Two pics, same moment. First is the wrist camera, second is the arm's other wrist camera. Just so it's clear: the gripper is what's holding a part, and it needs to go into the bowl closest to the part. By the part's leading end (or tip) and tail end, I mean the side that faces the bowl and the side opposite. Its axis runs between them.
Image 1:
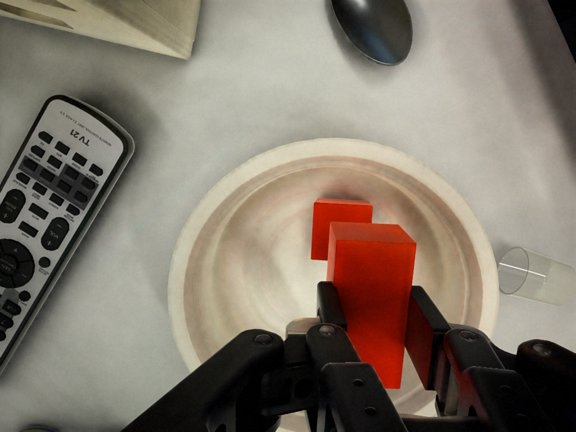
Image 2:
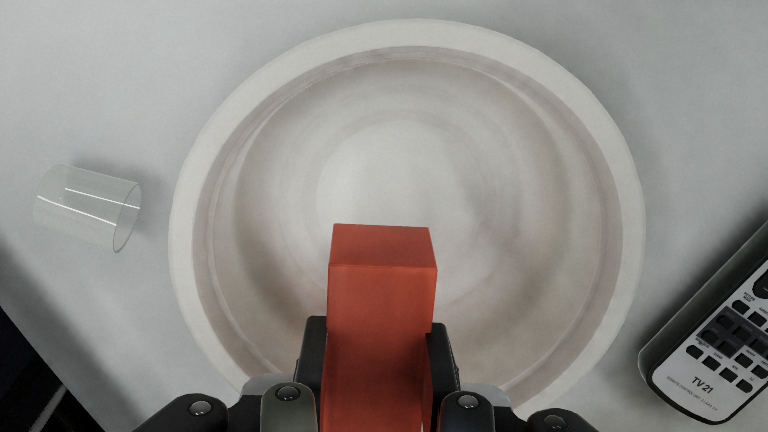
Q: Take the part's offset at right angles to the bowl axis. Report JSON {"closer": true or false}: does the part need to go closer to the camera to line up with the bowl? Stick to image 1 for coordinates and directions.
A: {"closer": false}
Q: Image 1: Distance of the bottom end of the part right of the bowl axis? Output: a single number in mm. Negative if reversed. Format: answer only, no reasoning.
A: +14.0
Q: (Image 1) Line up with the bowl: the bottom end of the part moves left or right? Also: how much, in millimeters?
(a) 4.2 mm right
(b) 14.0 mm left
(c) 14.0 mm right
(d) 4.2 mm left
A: b
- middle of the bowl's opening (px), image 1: (331, 306)
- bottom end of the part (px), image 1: (358, 288)
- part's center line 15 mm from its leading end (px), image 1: (363, 302)
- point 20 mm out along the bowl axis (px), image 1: (334, 325)
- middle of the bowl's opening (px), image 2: (410, 264)
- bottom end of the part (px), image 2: (375, 310)
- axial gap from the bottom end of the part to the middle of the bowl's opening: 8.8 mm
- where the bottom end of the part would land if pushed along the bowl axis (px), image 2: (374, 297)
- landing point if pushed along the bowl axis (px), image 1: (356, 281)
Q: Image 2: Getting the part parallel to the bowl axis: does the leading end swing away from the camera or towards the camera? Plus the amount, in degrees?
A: 1° towards
